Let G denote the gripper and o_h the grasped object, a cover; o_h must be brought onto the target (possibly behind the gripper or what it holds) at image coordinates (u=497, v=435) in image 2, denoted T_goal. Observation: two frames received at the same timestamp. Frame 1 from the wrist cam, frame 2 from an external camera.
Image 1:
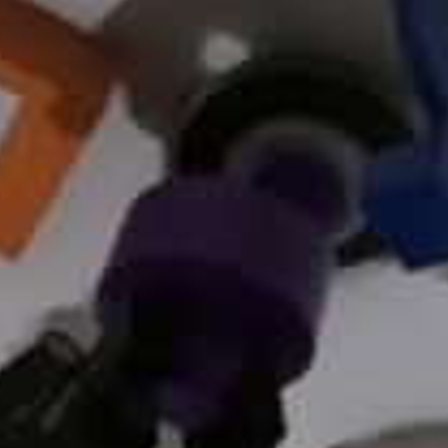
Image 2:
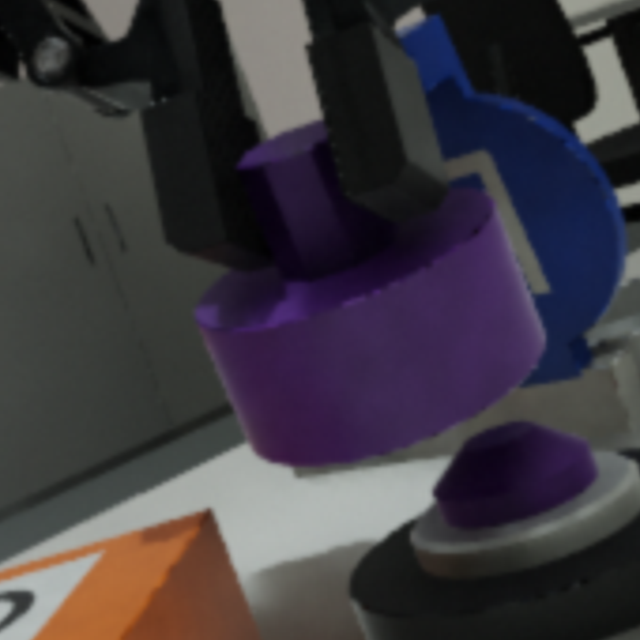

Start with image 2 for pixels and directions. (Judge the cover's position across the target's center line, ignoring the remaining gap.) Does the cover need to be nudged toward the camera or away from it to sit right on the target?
Away from it
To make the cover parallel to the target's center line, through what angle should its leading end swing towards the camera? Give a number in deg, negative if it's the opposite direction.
+9
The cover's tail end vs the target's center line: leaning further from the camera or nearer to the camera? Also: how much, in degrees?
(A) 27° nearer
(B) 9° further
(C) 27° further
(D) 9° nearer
D
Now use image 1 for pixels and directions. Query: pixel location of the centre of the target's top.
(292, 219)
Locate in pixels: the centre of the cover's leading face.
(227, 250)
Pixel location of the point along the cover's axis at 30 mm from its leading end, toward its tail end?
(183, 391)
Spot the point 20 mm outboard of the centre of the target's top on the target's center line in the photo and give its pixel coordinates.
(278, 295)
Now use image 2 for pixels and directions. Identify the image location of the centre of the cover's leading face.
(394, 386)
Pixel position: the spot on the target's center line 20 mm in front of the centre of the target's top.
(441, 283)
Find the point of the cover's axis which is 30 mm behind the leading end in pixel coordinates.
(303, 163)
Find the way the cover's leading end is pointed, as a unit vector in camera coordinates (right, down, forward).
[0.39, 0.90, 0.21]
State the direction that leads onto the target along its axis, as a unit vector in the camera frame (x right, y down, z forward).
[0.36, 0.93, 0.05]
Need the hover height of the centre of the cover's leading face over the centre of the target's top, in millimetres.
11 mm
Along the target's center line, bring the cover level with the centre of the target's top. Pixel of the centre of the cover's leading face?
(424, 466)
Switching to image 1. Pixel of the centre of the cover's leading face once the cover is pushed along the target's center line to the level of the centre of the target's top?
(237, 212)
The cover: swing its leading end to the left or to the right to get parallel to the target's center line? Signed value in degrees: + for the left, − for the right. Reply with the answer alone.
+3
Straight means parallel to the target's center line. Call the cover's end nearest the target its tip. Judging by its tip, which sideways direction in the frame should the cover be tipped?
Left
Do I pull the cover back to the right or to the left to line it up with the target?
right
